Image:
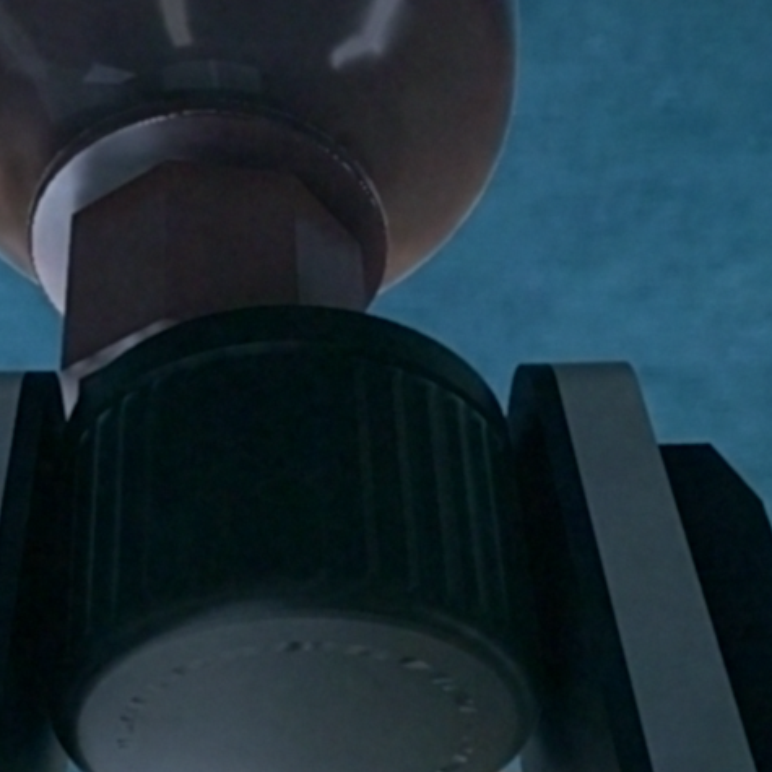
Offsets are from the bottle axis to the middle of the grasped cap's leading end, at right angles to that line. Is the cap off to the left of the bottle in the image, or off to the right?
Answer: It's off to the right.
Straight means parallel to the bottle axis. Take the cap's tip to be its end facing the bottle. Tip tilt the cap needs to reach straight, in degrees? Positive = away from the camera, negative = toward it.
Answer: -3°
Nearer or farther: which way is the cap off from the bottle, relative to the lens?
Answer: Nearer
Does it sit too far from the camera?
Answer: No.
